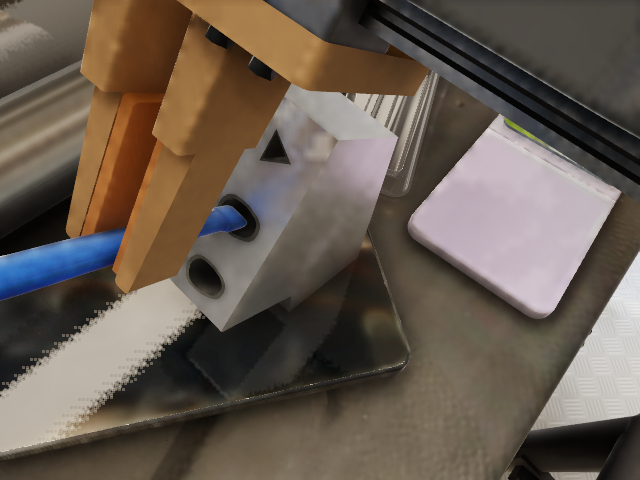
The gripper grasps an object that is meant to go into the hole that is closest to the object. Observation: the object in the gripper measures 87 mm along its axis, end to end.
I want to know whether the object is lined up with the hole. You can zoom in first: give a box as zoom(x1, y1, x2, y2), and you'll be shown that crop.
zoom(180, 180, 280, 280)
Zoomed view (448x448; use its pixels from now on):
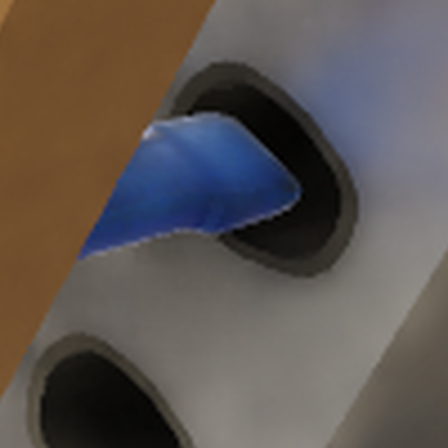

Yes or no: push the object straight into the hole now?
Yes. It's lined up and straight, so guide it straight in.

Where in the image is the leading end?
(267, 155)

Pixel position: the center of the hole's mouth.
(258, 175)

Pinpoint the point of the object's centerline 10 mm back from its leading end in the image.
(159, 184)

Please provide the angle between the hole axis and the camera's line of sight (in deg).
39.1°

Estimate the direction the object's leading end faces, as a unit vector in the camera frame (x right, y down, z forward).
[0.50, -0.21, 0.84]

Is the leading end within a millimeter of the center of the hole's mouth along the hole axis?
Yes

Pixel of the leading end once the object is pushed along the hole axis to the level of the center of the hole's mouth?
(271, 154)

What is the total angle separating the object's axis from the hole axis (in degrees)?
1.8°
